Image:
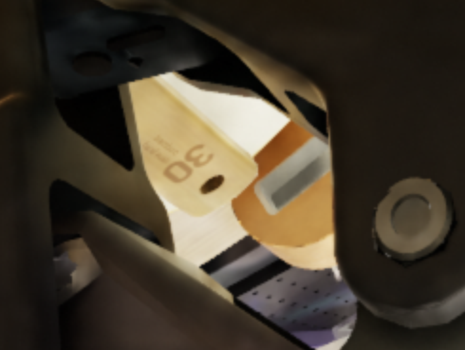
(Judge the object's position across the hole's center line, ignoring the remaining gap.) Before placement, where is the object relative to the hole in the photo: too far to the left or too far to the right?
It's too far to the left.
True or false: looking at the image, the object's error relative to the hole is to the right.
False
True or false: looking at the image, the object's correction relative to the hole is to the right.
True
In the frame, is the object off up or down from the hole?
down
